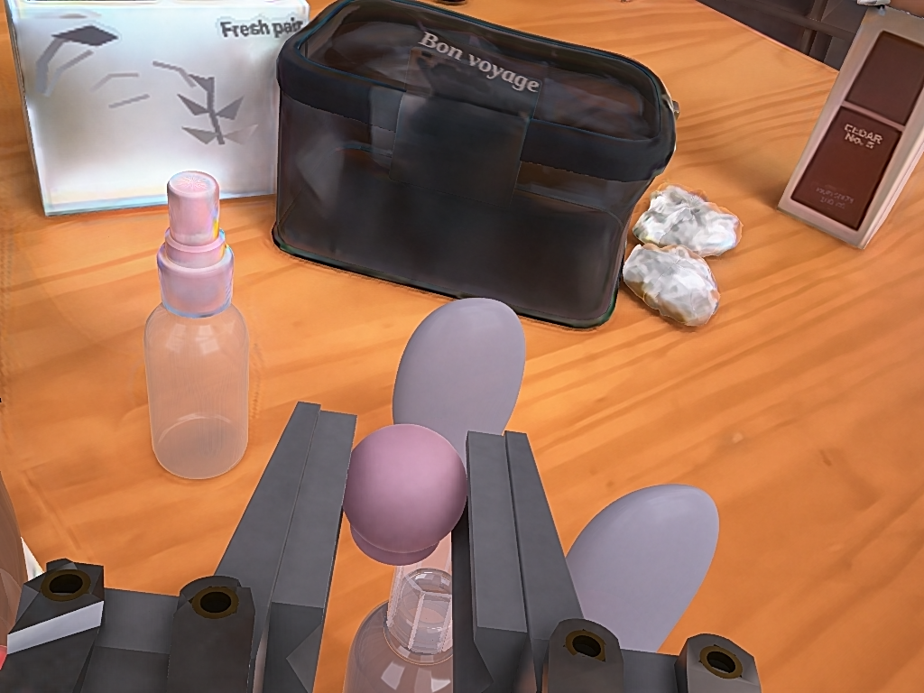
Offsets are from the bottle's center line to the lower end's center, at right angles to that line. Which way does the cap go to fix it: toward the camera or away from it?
Toward the camera, 2.9 mm.

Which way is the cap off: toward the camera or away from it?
Away from the camera, 2.9 mm.

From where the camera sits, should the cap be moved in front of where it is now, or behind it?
in front

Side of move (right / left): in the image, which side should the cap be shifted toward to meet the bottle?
Right

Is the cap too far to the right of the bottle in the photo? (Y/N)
N

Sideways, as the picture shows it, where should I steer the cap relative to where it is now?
Further right
